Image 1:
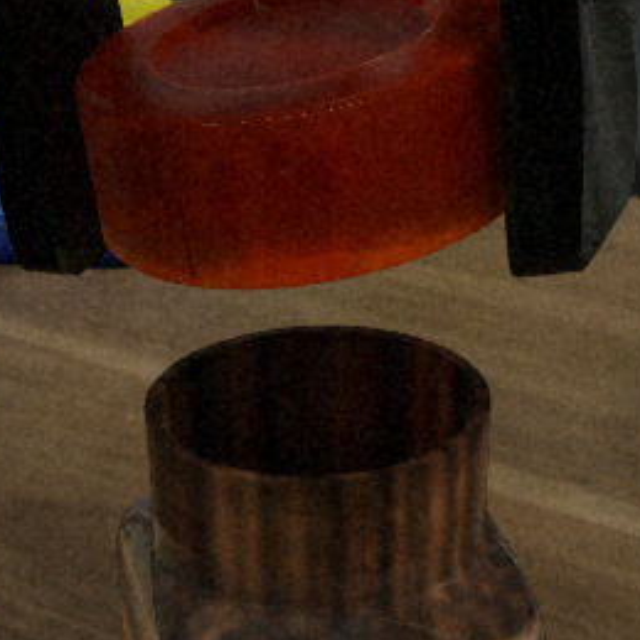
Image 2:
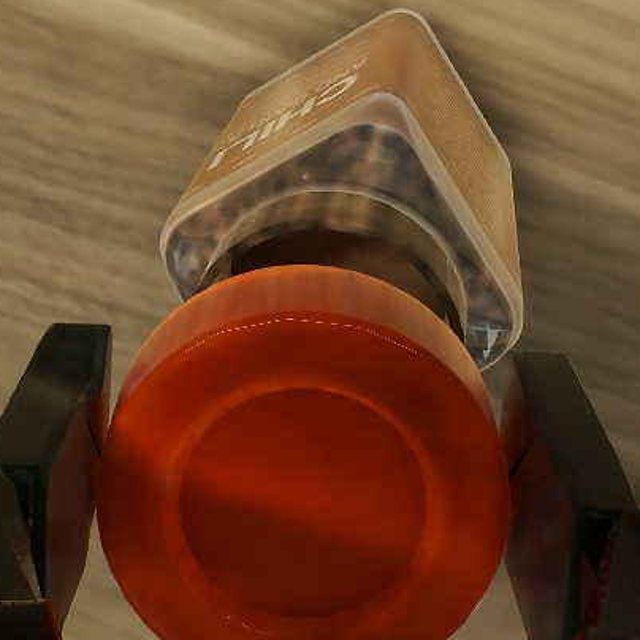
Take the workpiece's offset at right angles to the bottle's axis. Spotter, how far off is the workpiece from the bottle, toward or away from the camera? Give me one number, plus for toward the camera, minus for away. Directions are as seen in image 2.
-2 mm

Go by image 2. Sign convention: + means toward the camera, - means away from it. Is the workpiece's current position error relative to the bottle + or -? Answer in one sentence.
The error is -.

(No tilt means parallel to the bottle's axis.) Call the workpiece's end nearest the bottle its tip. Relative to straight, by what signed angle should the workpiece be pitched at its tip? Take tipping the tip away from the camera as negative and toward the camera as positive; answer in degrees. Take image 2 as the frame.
+6°

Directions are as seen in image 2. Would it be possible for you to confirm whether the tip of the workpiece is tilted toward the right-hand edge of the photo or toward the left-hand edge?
It is tilted toward the left-hand edge.
